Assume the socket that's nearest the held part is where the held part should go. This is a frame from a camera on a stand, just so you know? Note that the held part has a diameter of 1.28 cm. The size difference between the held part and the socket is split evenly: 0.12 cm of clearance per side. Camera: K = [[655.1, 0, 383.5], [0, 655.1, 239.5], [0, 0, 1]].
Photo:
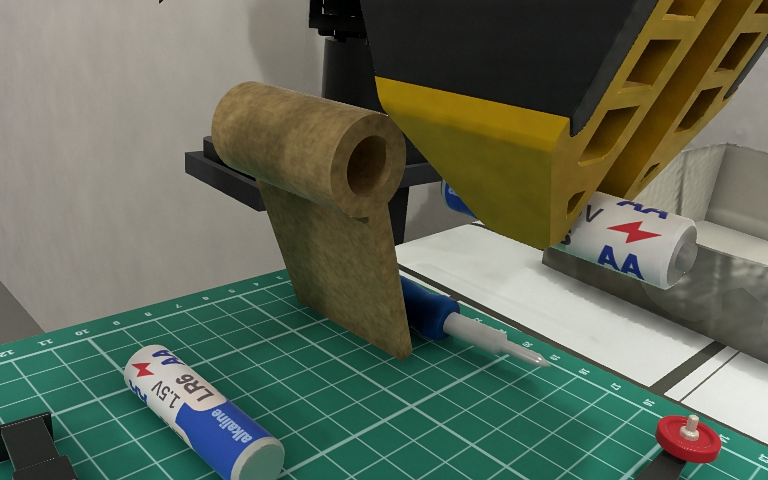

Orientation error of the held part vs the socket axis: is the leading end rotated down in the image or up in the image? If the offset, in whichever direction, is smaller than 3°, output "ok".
ok
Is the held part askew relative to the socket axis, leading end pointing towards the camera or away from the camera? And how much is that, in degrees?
0°
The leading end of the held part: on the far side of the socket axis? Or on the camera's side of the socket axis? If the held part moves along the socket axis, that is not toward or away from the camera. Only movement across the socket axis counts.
Far side
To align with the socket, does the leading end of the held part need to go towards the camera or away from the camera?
Towards
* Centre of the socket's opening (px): (370, 166)
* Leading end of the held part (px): (457, 180)
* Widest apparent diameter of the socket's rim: 64 px
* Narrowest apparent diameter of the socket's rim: 43 px
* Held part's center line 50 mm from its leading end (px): (686, 257)
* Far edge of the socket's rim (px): (390, 172)
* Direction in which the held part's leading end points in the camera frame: [-0.71, -0.32, 0.63]
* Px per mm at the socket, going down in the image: 4.2
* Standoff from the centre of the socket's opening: 0.0233 m
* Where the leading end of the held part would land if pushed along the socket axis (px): (381, 156)
